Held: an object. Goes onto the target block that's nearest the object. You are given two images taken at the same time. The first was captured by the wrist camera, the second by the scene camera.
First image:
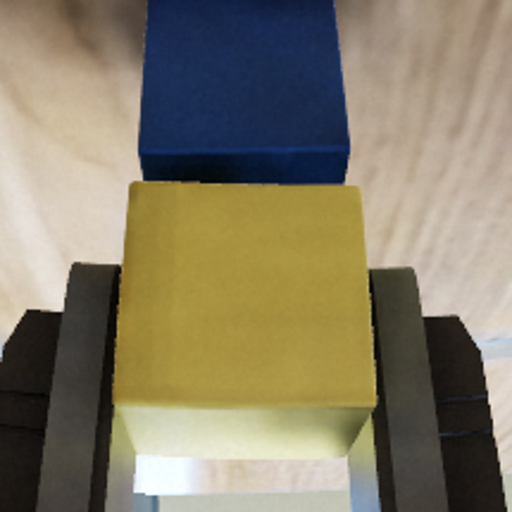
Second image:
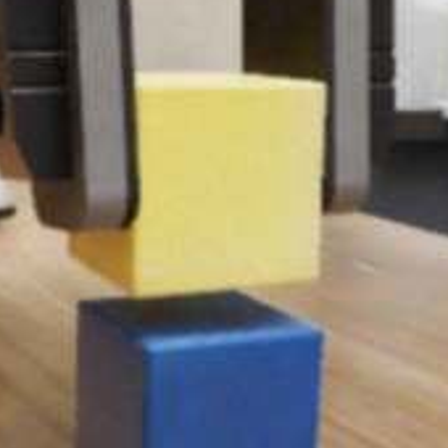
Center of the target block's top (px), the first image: (244, 203)
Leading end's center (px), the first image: (243, 233)
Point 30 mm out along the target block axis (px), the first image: (252, 430)
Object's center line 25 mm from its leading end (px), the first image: (243, 430)
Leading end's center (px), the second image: (187, 269)
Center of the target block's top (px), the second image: (196, 313)
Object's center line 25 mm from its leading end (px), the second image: (191, 83)
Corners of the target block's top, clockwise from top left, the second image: (74, 298), (235, 287), (328, 330), (147, 347)
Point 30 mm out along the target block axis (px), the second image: (205, 89)
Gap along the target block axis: 5.6 mm
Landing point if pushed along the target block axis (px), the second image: (186, 309)
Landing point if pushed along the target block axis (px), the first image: (242, 193)
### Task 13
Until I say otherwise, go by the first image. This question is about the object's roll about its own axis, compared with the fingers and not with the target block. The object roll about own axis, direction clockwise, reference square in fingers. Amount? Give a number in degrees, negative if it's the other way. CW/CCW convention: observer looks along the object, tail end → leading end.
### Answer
1
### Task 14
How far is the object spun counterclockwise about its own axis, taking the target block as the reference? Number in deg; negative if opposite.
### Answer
-1
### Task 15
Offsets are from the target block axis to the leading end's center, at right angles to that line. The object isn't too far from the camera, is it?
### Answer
No, it isn't.
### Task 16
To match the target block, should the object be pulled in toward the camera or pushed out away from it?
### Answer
Pushed out
